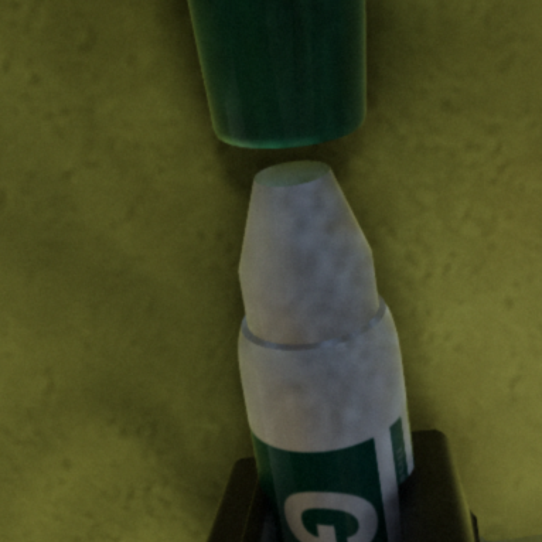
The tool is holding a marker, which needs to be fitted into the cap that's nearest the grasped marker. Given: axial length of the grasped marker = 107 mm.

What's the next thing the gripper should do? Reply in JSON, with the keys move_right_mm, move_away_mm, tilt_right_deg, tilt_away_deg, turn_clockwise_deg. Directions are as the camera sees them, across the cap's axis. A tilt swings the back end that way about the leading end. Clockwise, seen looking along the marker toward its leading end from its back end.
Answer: {"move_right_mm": 0.4, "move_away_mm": 3.0, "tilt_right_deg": -3, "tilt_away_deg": 0, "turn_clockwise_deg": 0}
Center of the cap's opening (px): (290, 126)
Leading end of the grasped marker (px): (291, 173)
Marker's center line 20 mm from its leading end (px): (318, 343)
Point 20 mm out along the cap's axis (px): (308, 297)
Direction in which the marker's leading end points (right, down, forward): [-0.12, -0.94, -0.31]
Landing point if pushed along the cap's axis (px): (287, 134)
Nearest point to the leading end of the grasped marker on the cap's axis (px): (294, 164)
